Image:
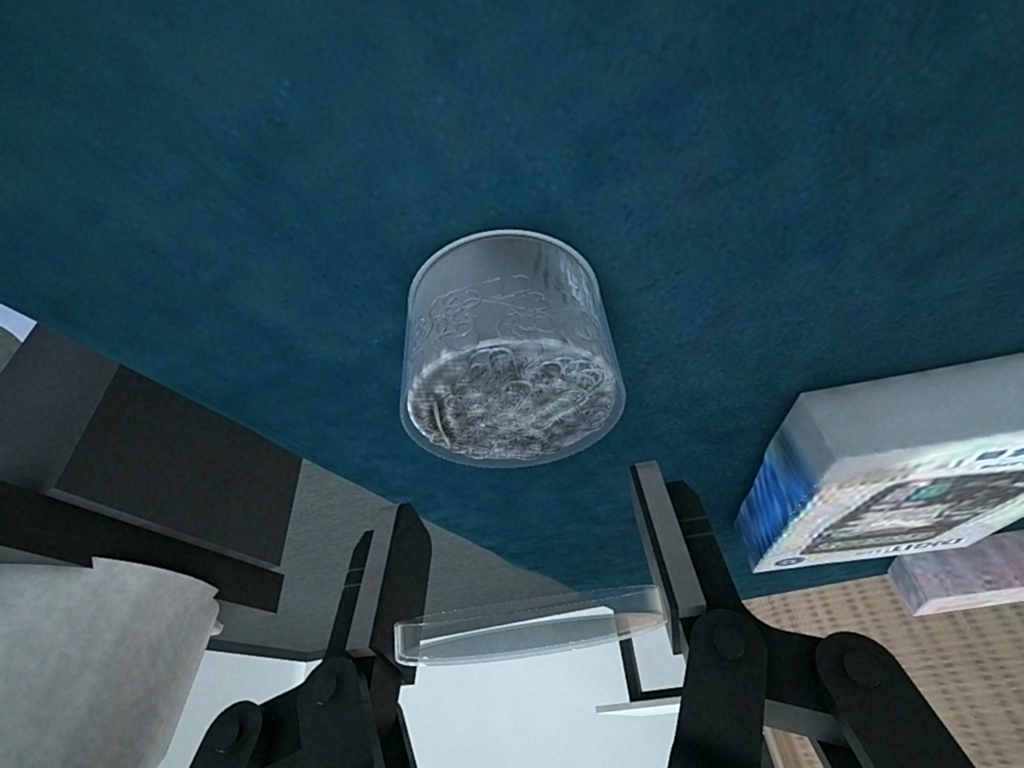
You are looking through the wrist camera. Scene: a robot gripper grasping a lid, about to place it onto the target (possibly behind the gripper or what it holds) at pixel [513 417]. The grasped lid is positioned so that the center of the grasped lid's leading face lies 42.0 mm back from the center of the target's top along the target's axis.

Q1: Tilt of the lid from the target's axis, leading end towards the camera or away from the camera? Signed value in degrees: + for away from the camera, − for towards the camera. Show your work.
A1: Leading end at (528, 603)
10 mm back along its center line: (534, 652)
If it were straight, that would be at (532, 652)
The difference has a component of 1.9 px away from the camera
At about 0.75 px/mm, that's 1.9 / 0.75 = 2.5 mm
Its rear end leans asin(2.5 / 10) = 14° that way, so its leading end points towards the camera
=> -14

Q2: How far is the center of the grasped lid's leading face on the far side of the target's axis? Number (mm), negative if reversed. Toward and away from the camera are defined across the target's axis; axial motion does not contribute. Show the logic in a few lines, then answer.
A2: Leading end at (528, 603), target at (513, 417)
Gap along the axis ≈ 42.0 mm
Pushed straight on, it lands at (514, 443)
Its miss has a component of 26.0 px away from the camera
Scale that way ≈ 1.96 px/mm
Offset = 26.0 / 1.96 = 13.3 mm
=> 13.3

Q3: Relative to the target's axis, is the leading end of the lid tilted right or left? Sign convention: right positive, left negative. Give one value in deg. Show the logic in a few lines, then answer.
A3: Leading end at (528, 603)
10 mm back along its center line: (534, 652)
If it were straight, that would be at (532, 652)
The difference has a component of 2.4 px right
At about 4.59 px/mm, that's 2.4 / 4.59 = 0.5 mm
Its rear end leans asin(0.5 / 10) = 3° that way, so its leading end points left
=> -3

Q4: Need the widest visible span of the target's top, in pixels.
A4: 227 px

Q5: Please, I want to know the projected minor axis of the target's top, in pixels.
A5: 127 px

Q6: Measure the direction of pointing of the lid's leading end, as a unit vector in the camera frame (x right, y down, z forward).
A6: [-0.13, -0.92, 0.37]

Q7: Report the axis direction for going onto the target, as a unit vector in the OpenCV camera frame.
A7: [-0.07, -0.80, 0.60]

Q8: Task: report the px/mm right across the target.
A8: 3.9
